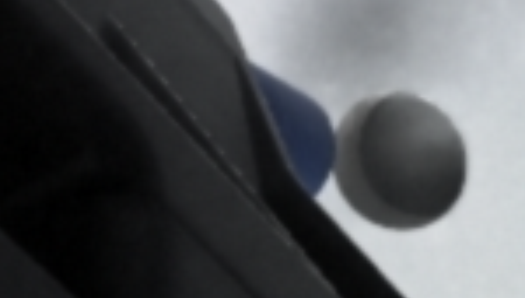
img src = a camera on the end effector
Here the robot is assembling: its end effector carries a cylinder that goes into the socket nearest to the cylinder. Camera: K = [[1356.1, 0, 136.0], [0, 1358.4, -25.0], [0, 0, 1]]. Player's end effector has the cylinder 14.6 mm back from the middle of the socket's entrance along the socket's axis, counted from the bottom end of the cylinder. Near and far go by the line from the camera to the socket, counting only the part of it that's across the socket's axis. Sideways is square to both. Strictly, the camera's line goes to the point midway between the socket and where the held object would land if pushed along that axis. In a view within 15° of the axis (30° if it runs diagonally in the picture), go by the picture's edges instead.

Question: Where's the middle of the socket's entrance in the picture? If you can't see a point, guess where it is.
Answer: [397, 160]

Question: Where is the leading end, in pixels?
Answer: [273, 153]

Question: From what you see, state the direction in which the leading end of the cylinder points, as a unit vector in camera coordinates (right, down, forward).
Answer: [0.52, 0.32, 0.79]

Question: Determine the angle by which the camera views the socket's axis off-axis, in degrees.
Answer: 14

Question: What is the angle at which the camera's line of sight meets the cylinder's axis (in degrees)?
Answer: 29

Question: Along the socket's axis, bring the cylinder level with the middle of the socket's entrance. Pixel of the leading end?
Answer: [309, 141]

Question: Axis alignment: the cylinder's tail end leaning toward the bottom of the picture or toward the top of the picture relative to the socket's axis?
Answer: Up

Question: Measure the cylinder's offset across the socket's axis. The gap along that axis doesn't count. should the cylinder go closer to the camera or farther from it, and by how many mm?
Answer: closer to the camera, 9 mm

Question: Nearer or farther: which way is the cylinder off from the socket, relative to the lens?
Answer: Farther
